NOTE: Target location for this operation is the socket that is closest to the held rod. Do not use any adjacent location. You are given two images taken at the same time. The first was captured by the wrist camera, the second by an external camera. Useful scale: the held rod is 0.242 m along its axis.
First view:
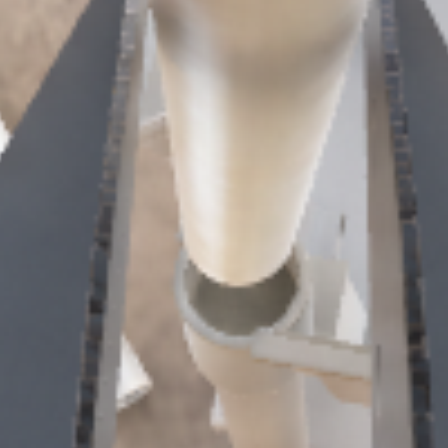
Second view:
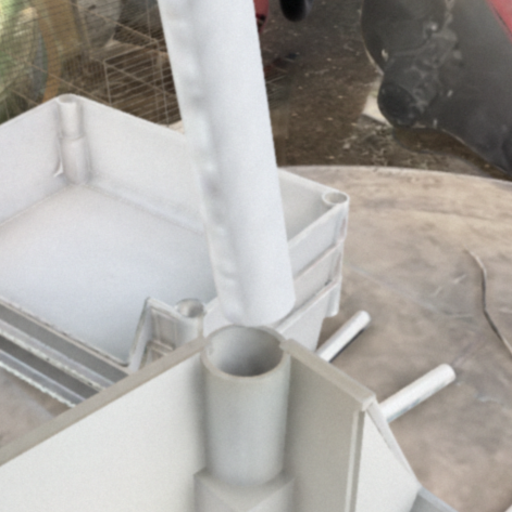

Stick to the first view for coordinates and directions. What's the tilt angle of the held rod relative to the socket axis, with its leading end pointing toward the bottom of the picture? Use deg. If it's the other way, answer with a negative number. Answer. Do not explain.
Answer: -8
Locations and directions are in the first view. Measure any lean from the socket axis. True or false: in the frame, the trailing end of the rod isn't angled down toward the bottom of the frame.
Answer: False
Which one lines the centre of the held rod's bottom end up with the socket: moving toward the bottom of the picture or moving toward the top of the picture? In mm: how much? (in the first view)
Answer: down, 3.0 mm
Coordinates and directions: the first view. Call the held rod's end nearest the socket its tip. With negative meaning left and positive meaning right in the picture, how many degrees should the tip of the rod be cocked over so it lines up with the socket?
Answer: 3°
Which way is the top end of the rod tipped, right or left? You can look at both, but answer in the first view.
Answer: It's tipped right.
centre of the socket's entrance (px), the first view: (242, 277)
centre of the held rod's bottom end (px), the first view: (239, 227)
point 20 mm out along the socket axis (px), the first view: (235, 236)
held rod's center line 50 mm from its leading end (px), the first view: (244, 162)
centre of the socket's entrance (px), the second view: (245, 350)
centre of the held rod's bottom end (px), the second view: (257, 304)
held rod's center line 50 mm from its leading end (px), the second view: (213, 46)
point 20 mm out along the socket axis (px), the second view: (245, 269)
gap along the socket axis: 13.2 mm
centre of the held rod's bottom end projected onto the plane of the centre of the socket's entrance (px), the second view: (256, 357)
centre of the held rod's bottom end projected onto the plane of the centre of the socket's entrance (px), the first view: (243, 255)
